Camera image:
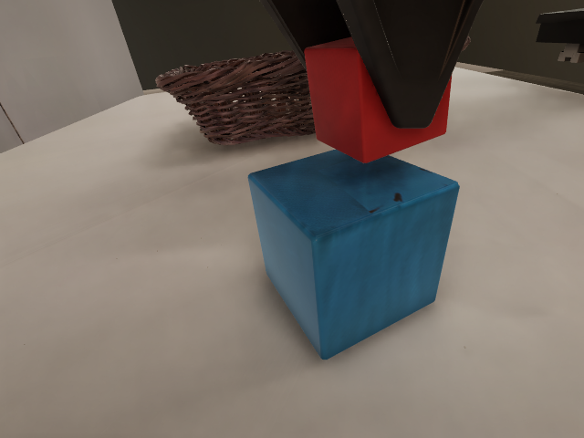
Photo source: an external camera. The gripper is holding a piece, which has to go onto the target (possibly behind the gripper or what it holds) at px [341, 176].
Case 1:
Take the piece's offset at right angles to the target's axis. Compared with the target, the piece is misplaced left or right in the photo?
Right

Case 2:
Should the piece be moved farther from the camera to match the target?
No

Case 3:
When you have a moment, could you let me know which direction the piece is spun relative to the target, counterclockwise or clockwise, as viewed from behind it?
Clockwise

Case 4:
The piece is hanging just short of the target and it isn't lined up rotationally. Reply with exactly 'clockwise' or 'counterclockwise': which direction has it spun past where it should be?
clockwise

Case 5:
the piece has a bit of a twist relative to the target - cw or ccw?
cw

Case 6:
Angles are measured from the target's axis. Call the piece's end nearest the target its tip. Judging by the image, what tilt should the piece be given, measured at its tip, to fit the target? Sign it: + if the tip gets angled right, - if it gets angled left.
-3°

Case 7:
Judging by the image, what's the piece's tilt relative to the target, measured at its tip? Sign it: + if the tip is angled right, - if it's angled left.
3°

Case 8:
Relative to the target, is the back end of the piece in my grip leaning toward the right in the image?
No

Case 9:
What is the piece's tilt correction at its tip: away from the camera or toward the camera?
The tip needs 2° toward the camera.
